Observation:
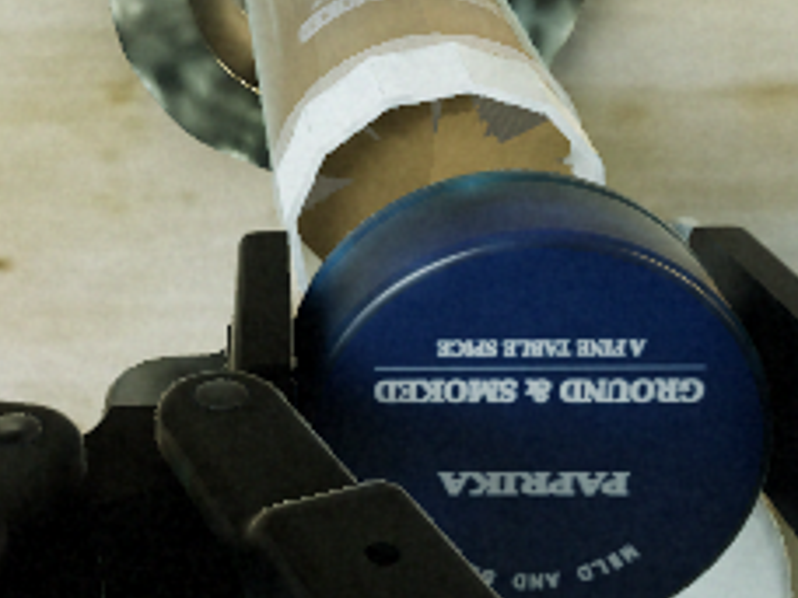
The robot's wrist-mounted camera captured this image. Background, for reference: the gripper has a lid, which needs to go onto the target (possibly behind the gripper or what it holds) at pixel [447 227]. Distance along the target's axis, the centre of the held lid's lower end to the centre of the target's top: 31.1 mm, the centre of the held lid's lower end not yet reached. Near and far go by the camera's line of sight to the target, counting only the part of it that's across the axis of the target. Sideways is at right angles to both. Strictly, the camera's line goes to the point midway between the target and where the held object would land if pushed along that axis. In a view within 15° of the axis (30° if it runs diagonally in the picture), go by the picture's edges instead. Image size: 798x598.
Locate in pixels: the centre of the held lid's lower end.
[504, 370]

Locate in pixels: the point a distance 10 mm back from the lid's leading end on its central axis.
[522, 418]

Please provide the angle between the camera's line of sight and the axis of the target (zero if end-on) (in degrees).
36

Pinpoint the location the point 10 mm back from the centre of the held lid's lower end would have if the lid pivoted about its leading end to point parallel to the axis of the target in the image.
[526, 430]

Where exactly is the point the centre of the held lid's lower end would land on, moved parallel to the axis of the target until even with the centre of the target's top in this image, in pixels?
[447, 224]

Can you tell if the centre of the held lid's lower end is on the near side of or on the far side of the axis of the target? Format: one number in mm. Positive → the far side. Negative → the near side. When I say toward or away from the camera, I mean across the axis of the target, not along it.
-0.4

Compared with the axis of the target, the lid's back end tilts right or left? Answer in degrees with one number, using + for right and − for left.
0

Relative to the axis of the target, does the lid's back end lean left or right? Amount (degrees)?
0 deg

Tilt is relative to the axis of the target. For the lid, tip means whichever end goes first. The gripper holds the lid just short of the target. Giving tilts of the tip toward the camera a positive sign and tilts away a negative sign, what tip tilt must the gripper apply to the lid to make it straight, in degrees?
+10°

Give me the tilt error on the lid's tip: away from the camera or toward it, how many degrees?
Away from the camera, 10°

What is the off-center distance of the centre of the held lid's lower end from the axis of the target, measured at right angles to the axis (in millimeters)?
0.5
